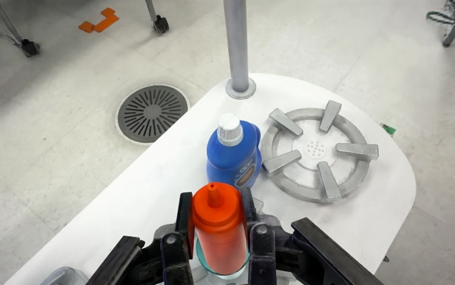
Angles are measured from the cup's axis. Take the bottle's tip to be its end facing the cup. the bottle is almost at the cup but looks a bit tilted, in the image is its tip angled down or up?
its tip is angled down.
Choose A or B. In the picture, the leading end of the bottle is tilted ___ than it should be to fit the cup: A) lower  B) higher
A
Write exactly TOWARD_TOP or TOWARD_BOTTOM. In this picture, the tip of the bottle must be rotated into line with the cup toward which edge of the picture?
TOWARD_TOP
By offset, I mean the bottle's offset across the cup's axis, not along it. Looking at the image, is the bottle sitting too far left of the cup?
No
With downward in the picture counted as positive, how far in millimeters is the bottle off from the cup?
+7.4 mm
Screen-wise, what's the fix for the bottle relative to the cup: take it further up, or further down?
Take it further up on the screen.
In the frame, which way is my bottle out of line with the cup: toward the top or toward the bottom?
bottom
